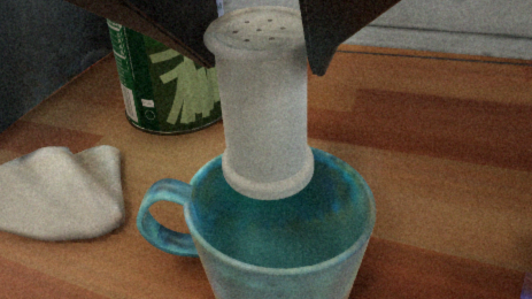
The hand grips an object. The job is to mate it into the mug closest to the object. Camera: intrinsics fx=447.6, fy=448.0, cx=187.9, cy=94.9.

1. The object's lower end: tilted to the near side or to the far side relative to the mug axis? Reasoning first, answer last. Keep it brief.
If it were straight, the object would be seen about 52° from end-on
It's seen about 46° from end-on
Its tail end leans 52 - 46 = 6° to the near side, so its lower end points to the far side
So: Far side

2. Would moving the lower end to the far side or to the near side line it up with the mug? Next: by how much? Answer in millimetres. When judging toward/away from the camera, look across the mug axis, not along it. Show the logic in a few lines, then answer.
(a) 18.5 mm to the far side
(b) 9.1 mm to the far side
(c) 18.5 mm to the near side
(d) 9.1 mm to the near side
Lower end at (267, 167), mug at (275, 195)
Gap along the axis ≈ 3.8 mm
Pushed straight in, it lands at (267, 176)
Its miss has a component of 18.6 px to the far side
Scale that way ≈ 2.04 px/mm
Offset = 18.6 / 2.04 = 9.1 mm
So: d

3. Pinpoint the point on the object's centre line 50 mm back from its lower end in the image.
(258, 31)

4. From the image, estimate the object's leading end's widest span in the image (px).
91 px

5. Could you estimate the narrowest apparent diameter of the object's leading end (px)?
63 px

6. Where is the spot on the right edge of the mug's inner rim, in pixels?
(368, 195)

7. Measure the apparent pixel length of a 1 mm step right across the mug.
3.2

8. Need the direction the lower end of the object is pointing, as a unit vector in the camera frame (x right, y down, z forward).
[0.14, 0.82, 0.55]

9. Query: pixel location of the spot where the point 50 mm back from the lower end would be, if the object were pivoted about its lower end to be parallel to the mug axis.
(261, 24)
